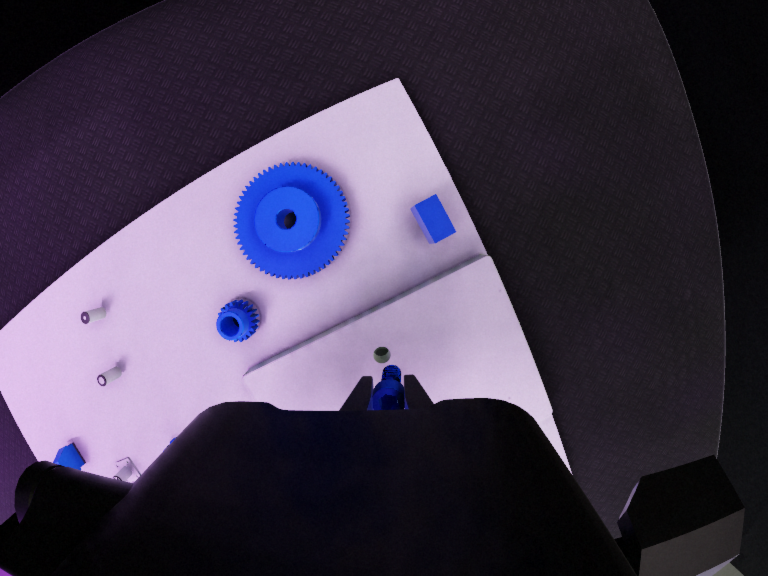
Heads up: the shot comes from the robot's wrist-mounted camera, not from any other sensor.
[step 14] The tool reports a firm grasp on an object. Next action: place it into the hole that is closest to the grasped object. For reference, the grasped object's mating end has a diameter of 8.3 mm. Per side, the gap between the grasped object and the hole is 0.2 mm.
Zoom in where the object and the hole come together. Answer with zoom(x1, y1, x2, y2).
zoom(360, 320, 460, 420)
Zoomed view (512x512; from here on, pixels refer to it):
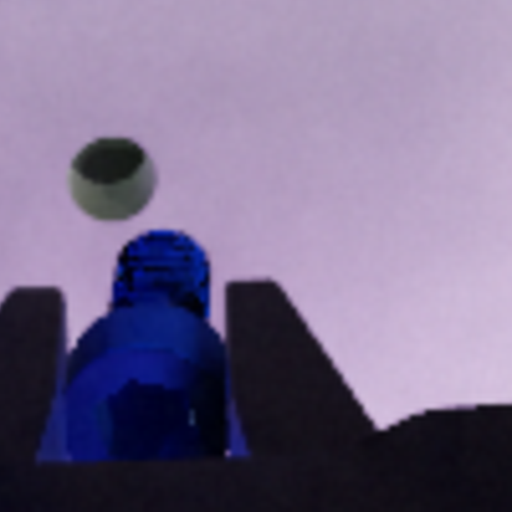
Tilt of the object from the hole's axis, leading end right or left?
Right
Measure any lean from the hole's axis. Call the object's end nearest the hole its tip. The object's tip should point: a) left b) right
a
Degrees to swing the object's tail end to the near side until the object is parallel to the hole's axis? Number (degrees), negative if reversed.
+5
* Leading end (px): [163, 270]
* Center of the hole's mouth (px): [112, 179]
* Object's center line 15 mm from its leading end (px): [152, 348]
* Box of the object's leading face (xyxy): [115, 226, 211, 313]
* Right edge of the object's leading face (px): [211, 264]
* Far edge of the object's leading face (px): [171, 313]
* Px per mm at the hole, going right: 9.7
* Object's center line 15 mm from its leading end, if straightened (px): [175, 330]
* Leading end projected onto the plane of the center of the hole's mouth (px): [140, 163]
